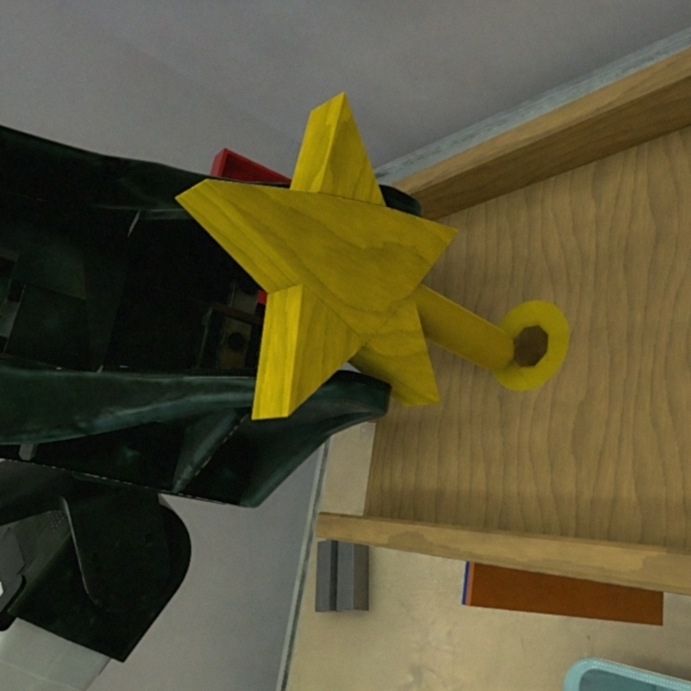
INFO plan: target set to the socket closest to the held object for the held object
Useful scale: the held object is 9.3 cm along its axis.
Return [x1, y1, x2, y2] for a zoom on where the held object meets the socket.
[390, 240, 580, 430]
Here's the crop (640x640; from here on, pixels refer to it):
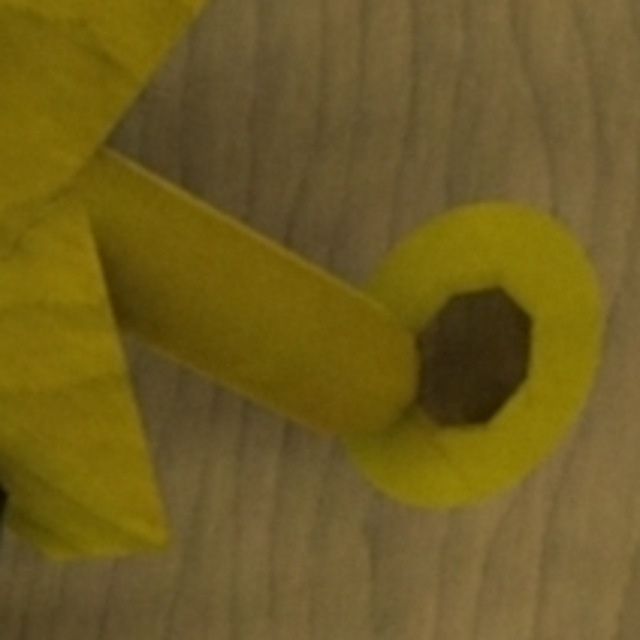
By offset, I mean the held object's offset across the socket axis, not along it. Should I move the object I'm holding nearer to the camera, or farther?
I should move it nearer.
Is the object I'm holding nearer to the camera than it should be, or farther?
It's farther than it should be.
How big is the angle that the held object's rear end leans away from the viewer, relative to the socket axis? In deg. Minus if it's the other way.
-3
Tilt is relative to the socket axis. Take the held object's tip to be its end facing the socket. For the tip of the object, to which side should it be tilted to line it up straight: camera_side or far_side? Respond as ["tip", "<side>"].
["tip", "camera_side"]
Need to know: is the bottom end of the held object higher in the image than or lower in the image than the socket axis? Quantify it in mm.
Lower, 4.7 mm
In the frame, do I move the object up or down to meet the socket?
up
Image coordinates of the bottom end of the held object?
(376, 381)
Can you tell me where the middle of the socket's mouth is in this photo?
(460, 353)
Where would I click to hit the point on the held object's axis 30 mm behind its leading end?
(123, 247)
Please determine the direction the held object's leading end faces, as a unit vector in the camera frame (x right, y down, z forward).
[0.72, 0.31, 0.62]
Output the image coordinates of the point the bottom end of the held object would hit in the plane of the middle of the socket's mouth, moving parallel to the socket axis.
(394, 390)
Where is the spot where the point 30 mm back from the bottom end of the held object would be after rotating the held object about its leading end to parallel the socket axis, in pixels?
(103, 256)
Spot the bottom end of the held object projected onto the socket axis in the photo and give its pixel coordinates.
(443, 344)
